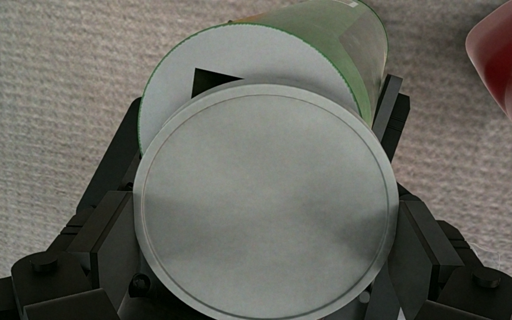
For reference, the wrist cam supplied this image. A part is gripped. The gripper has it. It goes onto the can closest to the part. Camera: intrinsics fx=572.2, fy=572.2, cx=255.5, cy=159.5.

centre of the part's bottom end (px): (265, 203)
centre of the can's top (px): (245, 143)
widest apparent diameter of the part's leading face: 254 px
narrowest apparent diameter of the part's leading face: 234 px
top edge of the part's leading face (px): (265, 77)
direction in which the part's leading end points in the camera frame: [0.04, -0.33, 0.94]
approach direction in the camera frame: [0.24, -0.31, 0.92]
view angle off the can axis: 22°
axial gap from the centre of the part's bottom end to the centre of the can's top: 8.1 mm
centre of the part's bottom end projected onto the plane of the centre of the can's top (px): (271, 192)
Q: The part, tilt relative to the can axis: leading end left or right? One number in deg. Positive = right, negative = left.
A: -12
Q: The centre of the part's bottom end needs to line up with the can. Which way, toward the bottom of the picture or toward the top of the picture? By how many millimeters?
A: up, 14.1 mm
